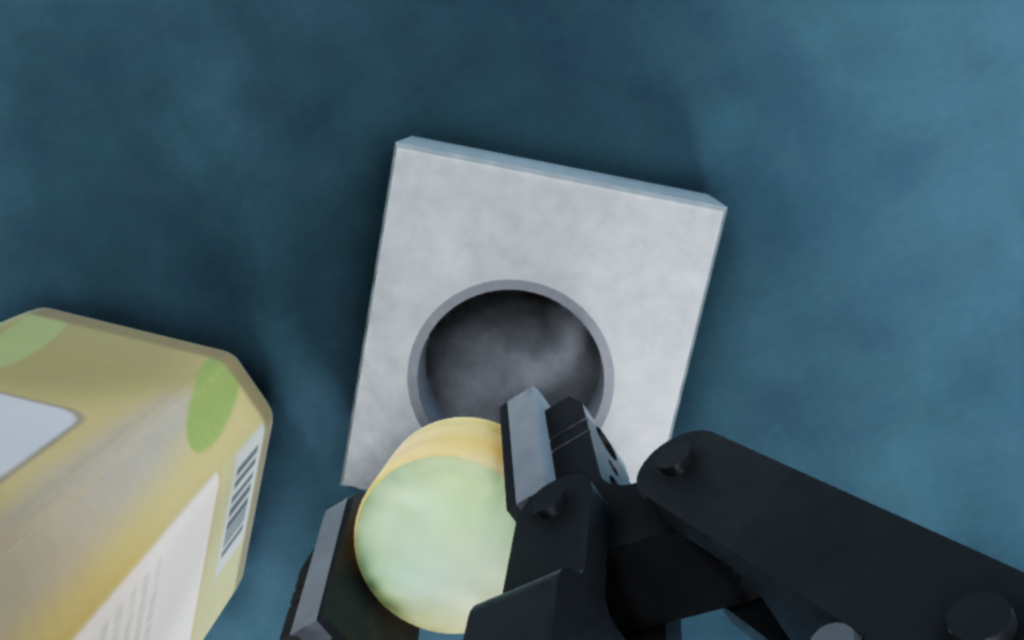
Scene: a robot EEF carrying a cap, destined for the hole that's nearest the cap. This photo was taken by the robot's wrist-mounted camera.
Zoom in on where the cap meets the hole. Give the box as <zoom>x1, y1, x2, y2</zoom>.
<zoom>250, 80, 810, 640</zoom>
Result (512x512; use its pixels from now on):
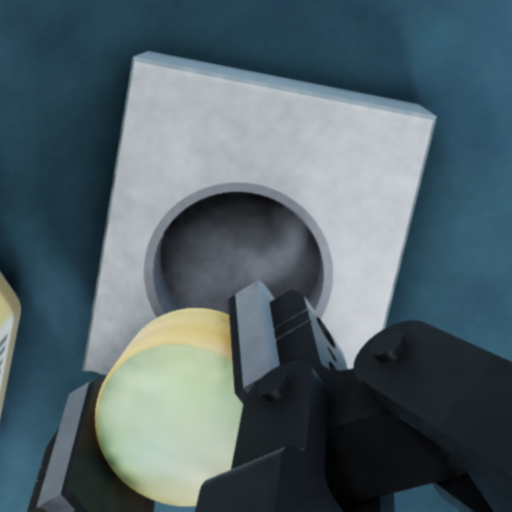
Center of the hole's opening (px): (238, 275)
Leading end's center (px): (199, 385)
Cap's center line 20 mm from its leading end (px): (182, 425)
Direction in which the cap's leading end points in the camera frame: [0.10, -0.18, 0.98]
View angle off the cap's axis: 22 degrees
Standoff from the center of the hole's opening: 10.1 mm
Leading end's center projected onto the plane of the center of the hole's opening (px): (203, 365)
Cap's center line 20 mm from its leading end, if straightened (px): (190, 431)
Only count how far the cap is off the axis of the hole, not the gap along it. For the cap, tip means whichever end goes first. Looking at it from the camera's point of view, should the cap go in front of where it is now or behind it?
front
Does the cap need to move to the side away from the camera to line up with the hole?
No
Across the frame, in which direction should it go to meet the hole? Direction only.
right
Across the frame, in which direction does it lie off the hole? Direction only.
left
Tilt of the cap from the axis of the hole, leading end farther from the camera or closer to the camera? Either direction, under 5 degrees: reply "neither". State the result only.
neither
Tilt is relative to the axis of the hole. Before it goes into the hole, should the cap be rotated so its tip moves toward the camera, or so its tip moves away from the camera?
It should be rotated so its tip moves toward the camera.
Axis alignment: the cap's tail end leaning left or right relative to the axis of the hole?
Left
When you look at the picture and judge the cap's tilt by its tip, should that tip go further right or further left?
The tip should go further left.
